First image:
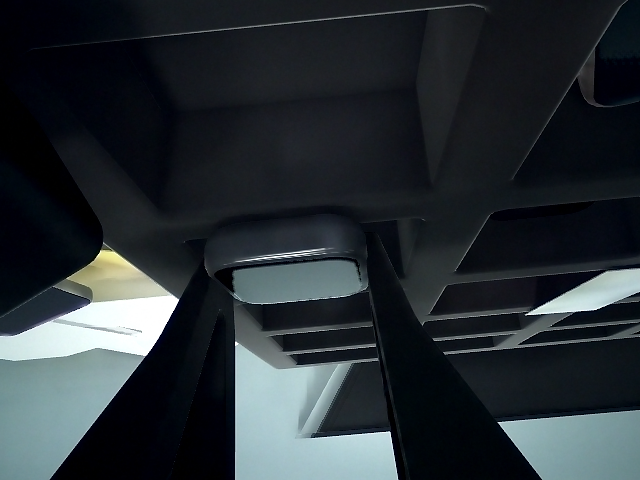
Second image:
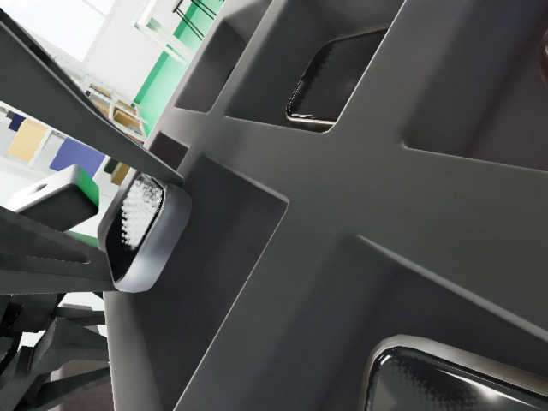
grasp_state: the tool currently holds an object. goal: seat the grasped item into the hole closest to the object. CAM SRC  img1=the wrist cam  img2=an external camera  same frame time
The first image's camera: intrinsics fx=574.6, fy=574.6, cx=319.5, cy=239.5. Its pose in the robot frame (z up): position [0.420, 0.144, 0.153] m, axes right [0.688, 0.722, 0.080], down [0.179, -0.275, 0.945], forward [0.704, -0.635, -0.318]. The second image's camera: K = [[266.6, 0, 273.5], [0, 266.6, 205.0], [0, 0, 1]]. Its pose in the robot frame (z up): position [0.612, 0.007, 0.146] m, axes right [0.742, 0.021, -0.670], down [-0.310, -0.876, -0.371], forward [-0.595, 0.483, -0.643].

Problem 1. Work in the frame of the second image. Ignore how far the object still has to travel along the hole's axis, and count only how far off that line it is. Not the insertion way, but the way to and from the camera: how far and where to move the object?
25 mm closer to the camera
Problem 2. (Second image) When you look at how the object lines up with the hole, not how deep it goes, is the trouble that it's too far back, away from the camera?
Yes
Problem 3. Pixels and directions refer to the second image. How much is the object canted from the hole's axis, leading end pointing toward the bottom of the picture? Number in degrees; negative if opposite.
-0.5
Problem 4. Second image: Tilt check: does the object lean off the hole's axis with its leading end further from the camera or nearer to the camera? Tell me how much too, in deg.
0.3 degrees further
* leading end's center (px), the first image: (291, 240)
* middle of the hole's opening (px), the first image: (310, 263)
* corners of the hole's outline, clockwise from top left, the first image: (179, 242), (425, 218), (405, 279), (229, 295)
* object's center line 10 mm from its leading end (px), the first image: (294, 279)
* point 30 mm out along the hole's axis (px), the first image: (318, 366)
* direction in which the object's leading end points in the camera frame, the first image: [-0.07, -0.95, 0.31]
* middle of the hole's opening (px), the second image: (186, 254)
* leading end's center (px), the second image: (160, 229)
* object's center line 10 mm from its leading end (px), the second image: (134, 221)
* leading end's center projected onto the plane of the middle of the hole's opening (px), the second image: (163, 230)
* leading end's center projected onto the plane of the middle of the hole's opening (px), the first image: (291, 237)
